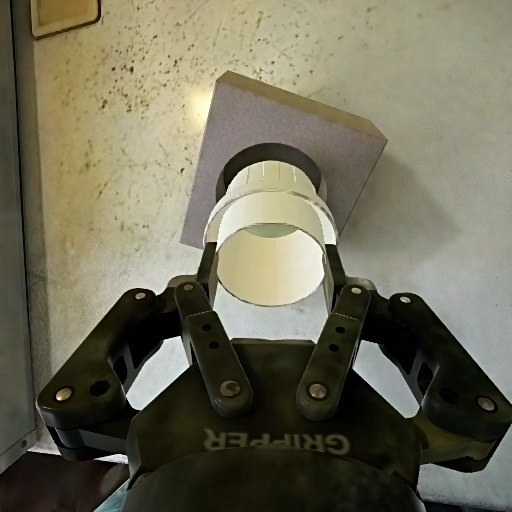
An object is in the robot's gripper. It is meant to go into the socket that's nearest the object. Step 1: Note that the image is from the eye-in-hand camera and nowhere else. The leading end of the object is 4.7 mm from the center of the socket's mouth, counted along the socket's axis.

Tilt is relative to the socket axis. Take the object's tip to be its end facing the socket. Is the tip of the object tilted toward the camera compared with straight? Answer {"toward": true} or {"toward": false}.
{"toward": true}
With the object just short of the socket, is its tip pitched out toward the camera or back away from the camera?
Out toward the camera
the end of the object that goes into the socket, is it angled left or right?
left
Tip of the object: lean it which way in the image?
Right
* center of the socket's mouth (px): x=270, y=198
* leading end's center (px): x=270, y=201
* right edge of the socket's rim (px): x=326, y=201
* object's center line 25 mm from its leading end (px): x=270, y=224
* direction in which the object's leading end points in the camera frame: [0.04, -0.64, 0.76]
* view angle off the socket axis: 23°
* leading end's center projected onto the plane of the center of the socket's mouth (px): x=271, y=198
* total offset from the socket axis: 0 mm
